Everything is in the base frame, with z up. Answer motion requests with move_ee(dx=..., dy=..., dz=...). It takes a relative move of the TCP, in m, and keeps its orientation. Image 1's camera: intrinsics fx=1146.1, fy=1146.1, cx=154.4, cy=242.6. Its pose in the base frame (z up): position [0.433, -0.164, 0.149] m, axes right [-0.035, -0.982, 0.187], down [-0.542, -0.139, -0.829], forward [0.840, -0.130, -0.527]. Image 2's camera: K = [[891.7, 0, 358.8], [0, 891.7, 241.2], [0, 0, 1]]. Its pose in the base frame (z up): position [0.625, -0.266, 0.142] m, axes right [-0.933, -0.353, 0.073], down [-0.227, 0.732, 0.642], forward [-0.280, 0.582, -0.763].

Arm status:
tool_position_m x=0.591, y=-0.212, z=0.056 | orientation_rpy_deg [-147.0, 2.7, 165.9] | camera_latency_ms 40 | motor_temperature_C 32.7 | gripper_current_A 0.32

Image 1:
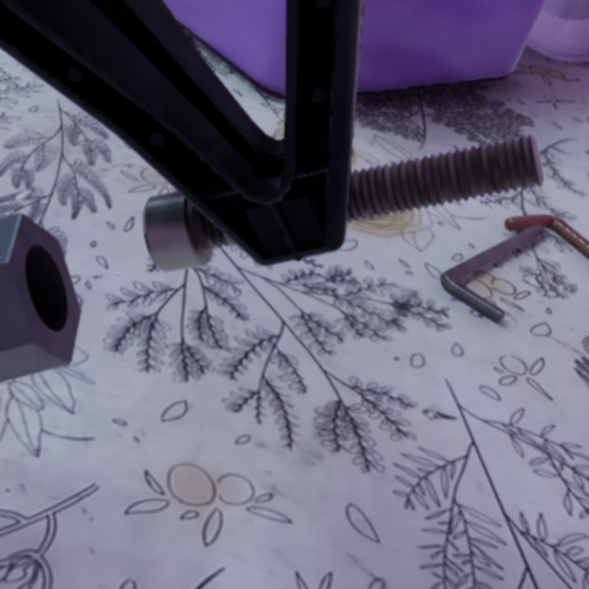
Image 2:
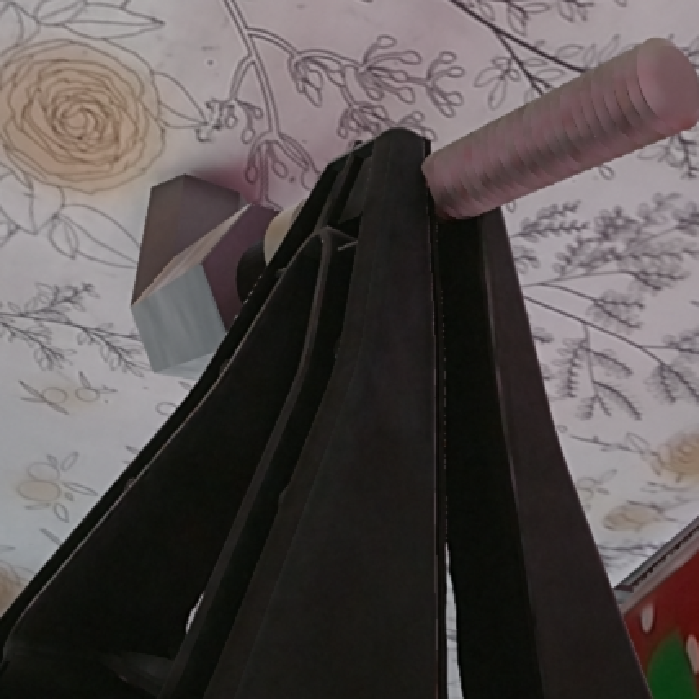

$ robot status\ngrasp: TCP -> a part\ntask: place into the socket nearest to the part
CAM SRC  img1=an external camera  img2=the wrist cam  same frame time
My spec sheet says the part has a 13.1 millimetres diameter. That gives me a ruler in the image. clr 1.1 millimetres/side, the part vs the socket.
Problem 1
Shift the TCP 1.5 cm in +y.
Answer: move_ee(dx=0.000, dy=0.015, dz=0.000)
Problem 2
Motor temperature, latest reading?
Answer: 32.7 C
